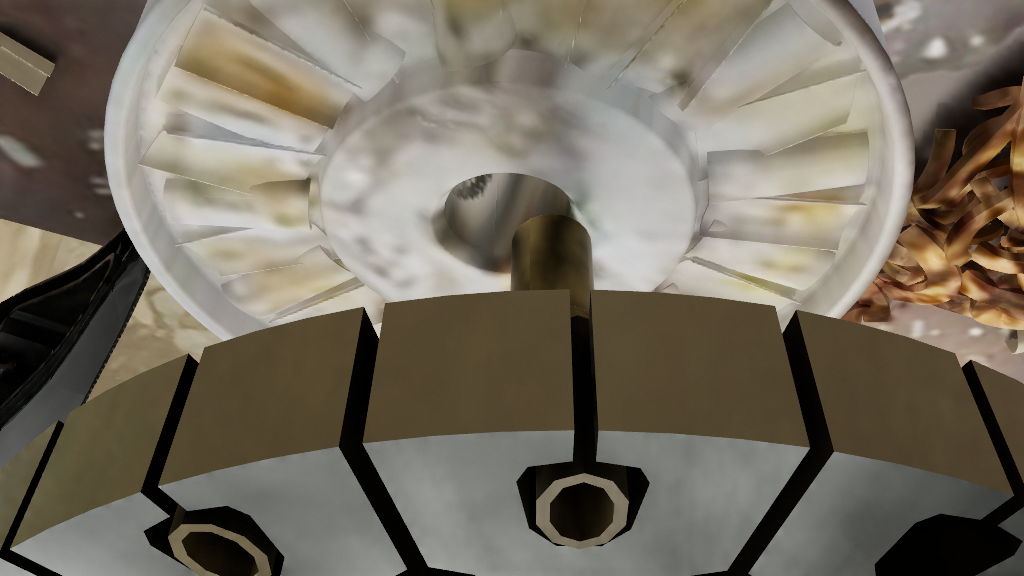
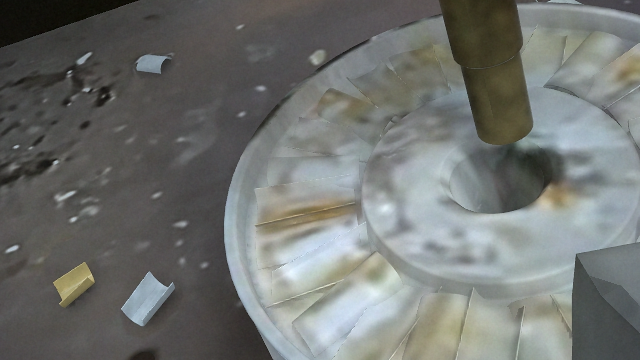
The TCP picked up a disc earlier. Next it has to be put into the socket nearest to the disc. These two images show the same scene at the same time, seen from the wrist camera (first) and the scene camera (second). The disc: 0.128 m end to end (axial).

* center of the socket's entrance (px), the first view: x=507, y=226
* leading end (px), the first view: x=551, y=244
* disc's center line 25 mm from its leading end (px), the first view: x=553, y=354
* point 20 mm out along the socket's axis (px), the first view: x=503, y=320
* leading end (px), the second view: x=505, y=128
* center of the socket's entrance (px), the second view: x=494, y=171
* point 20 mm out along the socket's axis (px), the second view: x=488, y=108
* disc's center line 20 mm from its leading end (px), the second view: x=489, y=56
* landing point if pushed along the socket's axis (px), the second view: x=506, y=148
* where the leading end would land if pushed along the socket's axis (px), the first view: x=551, y=214

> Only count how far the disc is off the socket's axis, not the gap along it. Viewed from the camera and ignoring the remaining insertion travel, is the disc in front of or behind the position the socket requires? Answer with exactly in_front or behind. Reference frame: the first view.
in_front

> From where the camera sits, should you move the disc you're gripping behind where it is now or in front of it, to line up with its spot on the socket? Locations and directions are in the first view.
Behind

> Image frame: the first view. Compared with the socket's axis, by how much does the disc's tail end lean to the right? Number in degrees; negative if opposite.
0.5

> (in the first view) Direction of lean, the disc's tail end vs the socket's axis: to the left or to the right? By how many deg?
0.5 deg right

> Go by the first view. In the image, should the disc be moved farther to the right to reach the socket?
No

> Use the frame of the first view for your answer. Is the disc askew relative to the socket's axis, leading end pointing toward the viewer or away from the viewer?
away

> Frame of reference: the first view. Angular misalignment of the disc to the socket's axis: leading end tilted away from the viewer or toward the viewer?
away

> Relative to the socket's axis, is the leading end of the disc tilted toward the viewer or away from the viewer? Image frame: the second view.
toward

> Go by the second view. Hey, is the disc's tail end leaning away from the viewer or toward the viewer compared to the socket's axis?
away

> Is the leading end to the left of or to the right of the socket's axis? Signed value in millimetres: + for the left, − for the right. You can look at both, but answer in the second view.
-3.3
